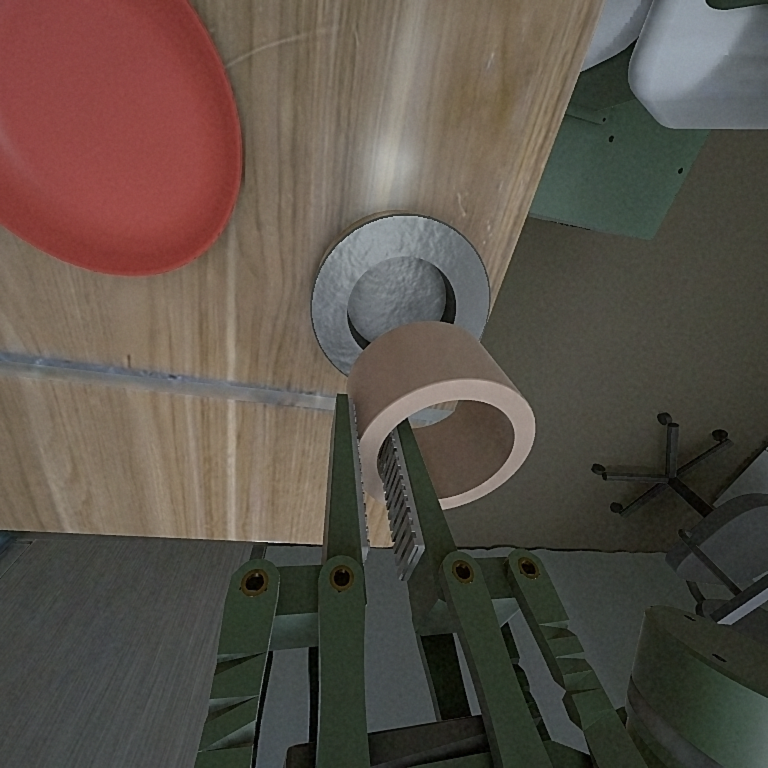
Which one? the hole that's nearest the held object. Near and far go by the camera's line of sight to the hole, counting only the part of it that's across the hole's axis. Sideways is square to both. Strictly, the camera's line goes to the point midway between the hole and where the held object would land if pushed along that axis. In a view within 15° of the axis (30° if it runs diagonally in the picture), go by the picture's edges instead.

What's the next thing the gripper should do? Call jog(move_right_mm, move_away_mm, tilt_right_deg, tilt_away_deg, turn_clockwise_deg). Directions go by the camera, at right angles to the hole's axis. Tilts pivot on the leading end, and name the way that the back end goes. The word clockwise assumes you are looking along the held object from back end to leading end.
jog(7.5, -10.2, -1, -6, 0)
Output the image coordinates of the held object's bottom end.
[418, 387]
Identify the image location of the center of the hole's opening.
[402, 314]
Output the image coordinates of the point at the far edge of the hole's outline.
[420, 359]
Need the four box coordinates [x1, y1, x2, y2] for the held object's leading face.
[346, 320, 489, 439]
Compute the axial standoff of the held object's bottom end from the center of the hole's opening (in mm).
86.0 mm
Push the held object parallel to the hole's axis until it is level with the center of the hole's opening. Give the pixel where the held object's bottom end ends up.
[397, 330]
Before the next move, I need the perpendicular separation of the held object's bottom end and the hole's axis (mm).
12.7 mm
